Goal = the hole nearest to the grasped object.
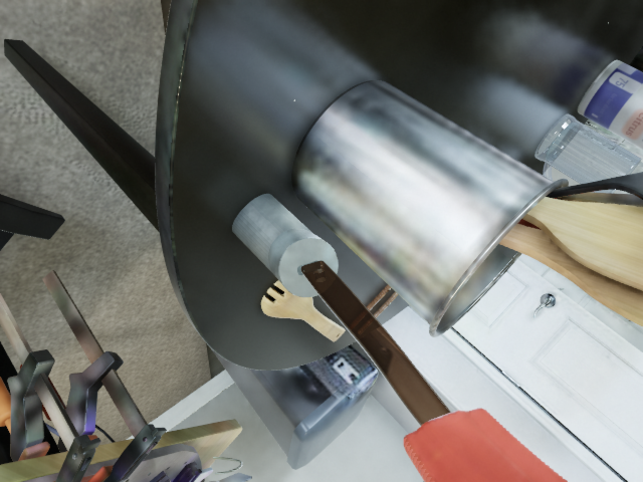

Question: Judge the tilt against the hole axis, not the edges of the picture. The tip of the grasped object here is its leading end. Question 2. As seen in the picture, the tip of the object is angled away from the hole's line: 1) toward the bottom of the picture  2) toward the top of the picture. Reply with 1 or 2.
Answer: 2

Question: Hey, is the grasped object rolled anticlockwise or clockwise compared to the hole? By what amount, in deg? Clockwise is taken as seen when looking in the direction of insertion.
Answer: 0°

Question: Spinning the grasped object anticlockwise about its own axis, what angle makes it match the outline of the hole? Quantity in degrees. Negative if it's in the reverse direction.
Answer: 0

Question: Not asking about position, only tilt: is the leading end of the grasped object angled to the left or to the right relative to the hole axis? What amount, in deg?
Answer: 2° right

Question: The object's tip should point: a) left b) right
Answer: a

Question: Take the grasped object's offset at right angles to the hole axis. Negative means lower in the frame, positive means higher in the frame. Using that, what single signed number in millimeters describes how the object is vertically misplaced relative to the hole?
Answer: +4 mm

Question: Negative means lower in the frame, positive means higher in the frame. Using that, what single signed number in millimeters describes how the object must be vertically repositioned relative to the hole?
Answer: -4 mm
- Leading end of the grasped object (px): (312, 266)
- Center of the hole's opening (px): (309, 268)
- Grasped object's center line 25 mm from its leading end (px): (322, 278)
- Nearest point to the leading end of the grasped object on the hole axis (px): (314, 272)
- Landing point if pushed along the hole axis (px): (306, 261)
